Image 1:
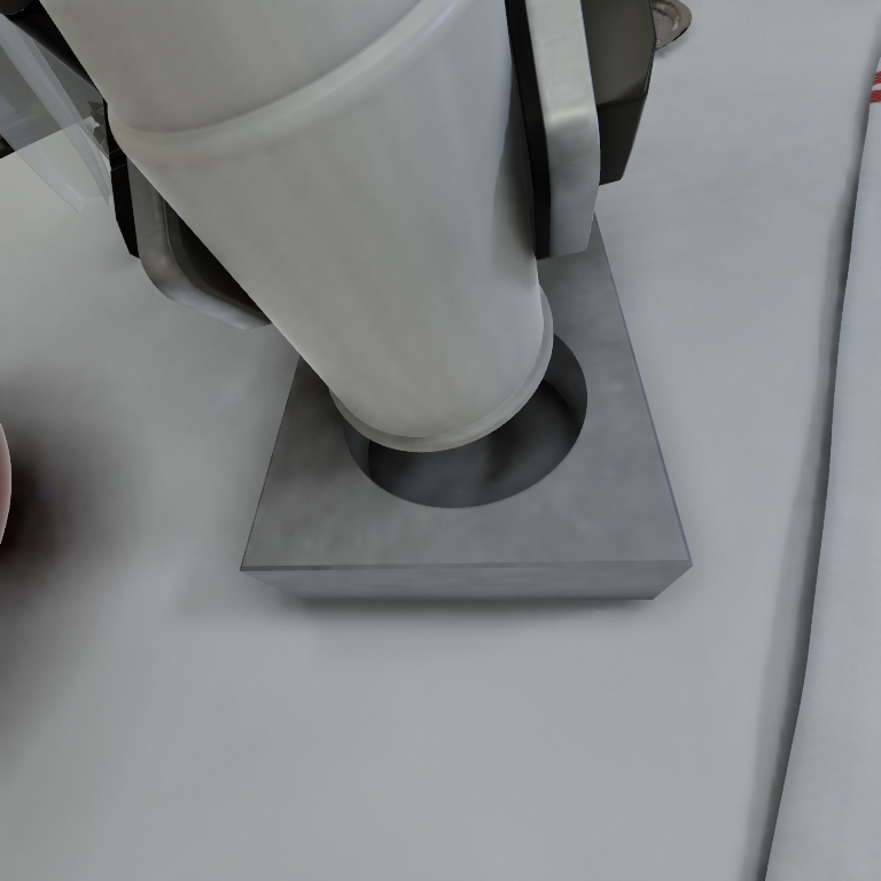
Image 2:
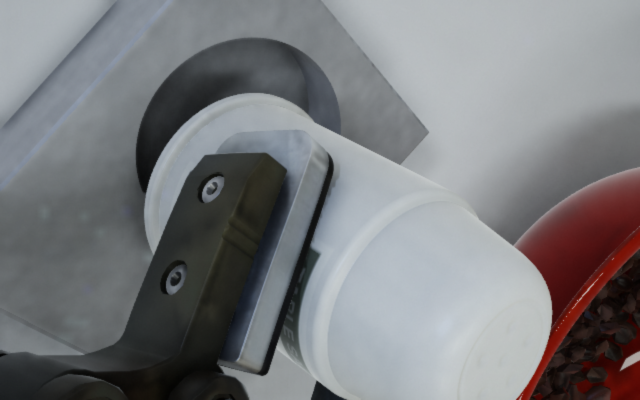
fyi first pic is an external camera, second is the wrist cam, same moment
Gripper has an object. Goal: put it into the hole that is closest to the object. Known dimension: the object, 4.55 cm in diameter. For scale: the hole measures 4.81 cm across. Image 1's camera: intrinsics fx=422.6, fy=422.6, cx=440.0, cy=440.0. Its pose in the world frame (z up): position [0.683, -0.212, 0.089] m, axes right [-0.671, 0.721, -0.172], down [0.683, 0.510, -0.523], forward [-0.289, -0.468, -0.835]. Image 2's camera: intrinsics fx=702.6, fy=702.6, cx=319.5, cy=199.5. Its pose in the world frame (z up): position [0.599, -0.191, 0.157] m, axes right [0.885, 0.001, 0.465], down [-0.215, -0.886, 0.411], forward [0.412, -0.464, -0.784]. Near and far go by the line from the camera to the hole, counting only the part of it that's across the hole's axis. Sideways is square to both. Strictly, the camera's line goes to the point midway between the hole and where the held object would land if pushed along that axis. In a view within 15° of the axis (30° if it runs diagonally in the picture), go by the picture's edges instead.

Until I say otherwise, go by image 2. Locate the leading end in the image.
[240, 195]
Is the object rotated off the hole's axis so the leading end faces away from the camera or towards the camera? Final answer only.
Towards
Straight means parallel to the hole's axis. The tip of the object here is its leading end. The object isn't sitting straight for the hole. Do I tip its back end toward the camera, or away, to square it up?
Toward
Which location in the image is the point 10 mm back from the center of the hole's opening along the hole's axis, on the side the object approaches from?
[263, 164]
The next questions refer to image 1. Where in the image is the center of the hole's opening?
[459, 394]
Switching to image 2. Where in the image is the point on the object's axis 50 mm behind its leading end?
[400, 296]
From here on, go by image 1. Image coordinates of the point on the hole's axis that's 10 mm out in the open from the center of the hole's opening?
[451, 359]
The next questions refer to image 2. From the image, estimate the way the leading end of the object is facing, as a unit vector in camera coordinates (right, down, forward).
[-0.61, -0.34, 0.71]
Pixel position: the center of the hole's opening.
[245, 147]
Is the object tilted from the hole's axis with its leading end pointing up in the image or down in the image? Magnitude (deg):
Down, 9°
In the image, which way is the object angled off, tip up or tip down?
Tip down
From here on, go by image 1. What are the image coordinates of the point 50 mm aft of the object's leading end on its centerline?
[287, 40]
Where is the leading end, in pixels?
[435, 346]
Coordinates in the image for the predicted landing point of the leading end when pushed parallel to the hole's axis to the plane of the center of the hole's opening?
[439, 363]
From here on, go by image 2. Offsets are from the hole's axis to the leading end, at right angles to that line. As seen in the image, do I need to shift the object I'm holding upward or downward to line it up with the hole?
upward
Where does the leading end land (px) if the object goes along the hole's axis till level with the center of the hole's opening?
[232, 185]
